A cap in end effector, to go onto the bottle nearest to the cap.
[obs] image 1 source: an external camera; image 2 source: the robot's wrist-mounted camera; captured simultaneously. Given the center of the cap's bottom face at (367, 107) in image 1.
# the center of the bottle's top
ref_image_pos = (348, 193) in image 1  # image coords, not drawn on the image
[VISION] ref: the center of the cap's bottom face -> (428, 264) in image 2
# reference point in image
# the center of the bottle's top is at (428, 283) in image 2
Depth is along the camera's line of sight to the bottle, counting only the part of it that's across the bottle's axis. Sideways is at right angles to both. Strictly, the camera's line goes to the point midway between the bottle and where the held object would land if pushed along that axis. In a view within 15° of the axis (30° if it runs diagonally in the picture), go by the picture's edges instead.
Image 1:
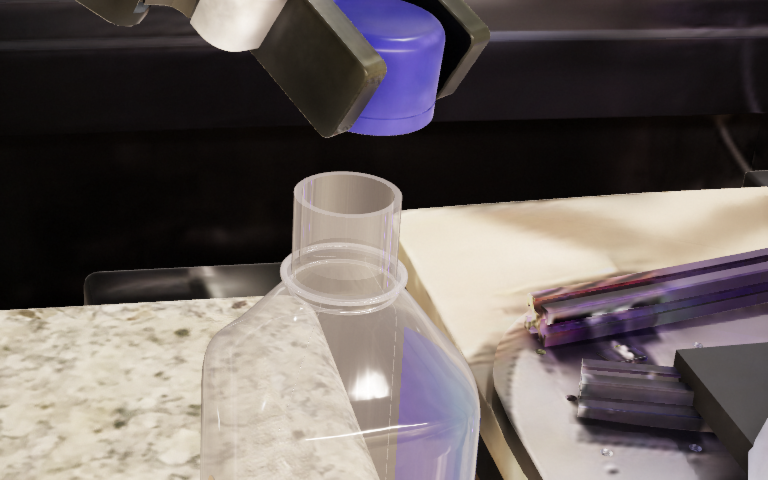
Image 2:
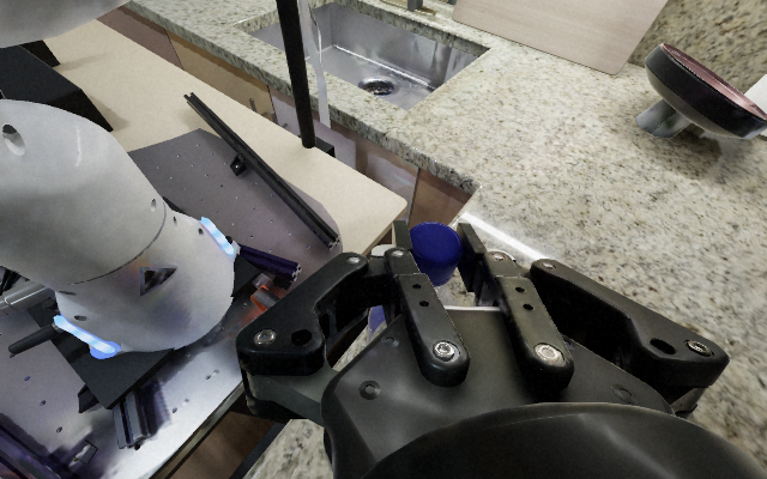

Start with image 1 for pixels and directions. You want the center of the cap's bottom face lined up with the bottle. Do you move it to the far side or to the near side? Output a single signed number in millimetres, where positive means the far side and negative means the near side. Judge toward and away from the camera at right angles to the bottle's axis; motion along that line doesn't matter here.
-1.9

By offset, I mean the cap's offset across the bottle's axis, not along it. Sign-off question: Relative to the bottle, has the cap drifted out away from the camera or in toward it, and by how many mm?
Out away from the camera, 1.9 mm

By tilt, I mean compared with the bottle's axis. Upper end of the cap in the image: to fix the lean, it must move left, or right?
left

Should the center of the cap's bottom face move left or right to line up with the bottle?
Left

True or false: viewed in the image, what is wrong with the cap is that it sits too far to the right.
True

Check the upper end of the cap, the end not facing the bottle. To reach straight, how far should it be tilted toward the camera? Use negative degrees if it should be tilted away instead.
-3°

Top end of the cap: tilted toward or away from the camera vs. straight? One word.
toward
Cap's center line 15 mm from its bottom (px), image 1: (375, 45)
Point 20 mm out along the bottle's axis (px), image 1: (352, 113)
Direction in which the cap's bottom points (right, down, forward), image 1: [-0.12, 0.86, 0.49]
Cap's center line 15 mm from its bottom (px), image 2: (432, 248)
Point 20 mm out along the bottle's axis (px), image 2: (434, 267)
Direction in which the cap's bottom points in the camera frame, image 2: [-0.05, 0.63, 0.78]
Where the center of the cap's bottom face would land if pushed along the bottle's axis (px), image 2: (422, 281)
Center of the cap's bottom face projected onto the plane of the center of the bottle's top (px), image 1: (362, 191)
